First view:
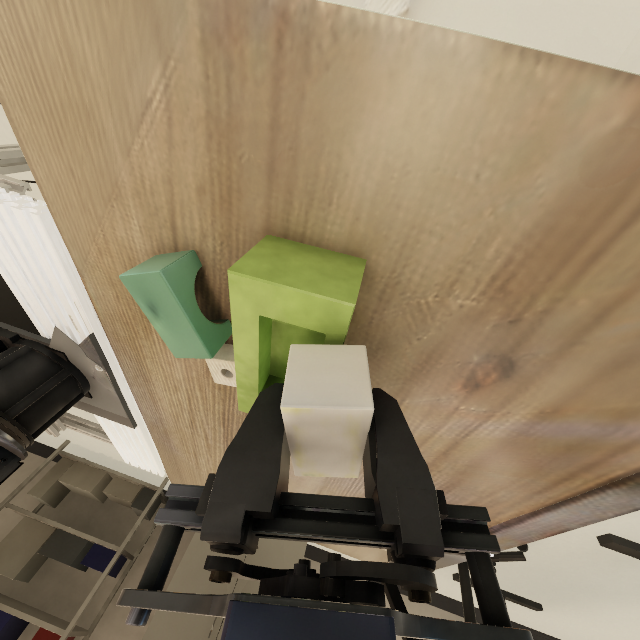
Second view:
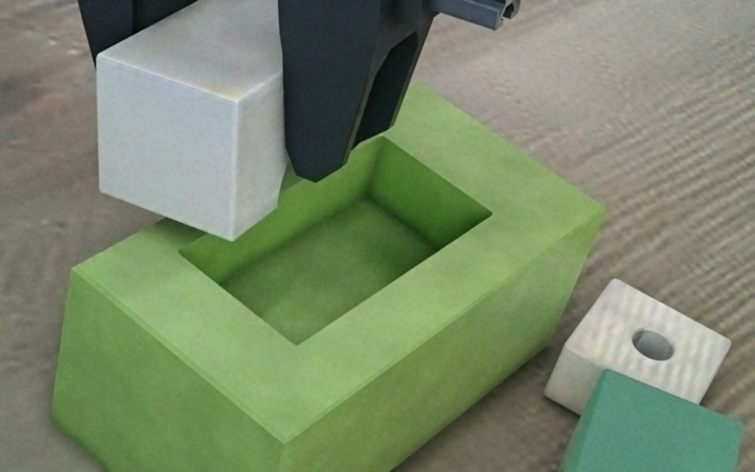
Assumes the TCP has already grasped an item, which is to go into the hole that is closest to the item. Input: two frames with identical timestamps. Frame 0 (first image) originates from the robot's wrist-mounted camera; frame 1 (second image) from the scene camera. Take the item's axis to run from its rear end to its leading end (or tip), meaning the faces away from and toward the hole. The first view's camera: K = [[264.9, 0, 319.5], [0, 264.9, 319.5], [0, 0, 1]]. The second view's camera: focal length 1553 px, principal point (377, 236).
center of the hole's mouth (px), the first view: (286, 370)
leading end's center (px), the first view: (327, 388)
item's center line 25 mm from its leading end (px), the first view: (326, 440)
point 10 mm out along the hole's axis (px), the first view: (279, 385)
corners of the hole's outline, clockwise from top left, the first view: (258, 314), (326, 334), (308, 412), (258, 396)
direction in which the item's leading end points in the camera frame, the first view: [0.03, -0.66, 0.75]
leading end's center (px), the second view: (254, 154)
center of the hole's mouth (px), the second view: (343, 231)
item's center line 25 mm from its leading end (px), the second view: (259, 39)
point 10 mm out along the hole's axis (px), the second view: (354, 193)
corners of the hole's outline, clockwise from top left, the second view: (176, 251), (382, 135), (494, 213), (296, 346)
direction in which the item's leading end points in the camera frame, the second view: [-0.08, 0.85, 0.52]
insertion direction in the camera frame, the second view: [-0.23, 0.74, 0.64]
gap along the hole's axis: 6 mm
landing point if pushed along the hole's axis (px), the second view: (249, 177)
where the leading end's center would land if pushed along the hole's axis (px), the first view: (330, 378)
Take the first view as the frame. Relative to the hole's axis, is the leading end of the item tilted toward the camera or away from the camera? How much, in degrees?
toward, 0.7 deg
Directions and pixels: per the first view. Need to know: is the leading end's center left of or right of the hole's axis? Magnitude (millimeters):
right, 22 mm
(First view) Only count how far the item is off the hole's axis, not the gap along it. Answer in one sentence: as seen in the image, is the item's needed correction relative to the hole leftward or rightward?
Its needed correction is leftward.
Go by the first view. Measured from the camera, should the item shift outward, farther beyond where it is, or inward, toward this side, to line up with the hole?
Outward
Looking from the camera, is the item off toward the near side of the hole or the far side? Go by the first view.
Near side
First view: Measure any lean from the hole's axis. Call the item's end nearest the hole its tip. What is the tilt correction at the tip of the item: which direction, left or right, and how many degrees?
Right, 12.5°
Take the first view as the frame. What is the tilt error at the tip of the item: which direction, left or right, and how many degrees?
Left, 12.5°
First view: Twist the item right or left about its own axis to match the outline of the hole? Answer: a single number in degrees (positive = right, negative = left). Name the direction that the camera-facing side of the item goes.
+9.2
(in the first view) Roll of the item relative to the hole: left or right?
left
